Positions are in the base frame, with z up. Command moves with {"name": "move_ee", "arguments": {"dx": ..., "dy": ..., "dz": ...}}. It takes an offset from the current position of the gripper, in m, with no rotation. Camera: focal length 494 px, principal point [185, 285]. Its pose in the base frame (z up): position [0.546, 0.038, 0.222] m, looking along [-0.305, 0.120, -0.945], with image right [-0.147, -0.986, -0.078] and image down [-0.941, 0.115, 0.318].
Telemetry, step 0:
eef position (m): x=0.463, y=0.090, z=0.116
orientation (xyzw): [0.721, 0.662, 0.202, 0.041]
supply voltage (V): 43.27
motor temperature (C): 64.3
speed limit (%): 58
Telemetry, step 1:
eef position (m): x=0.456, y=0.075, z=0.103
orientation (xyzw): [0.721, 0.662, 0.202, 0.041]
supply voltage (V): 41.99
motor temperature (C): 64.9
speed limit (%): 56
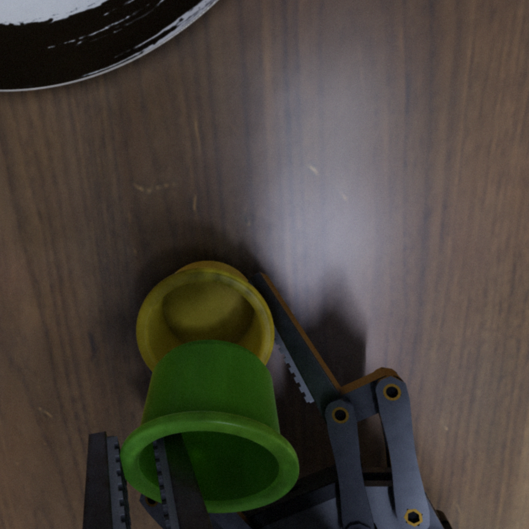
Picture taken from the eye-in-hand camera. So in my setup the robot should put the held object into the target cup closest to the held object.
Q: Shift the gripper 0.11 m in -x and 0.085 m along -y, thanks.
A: {"name": "move_ee", "arguments": {"dx": -0.110, "dy": -0.085, "dz": 0.000}}
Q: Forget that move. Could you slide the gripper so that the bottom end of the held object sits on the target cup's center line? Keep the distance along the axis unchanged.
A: {"name": "move_ee", "arguments": {"dx": 0.001, "dy": 0.004, "dz": 0.000}}
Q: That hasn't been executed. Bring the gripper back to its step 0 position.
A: {"name": "move_ee", "arguments": {"dx": 0.007, "dy": 0.015, "dz": 0.013}}
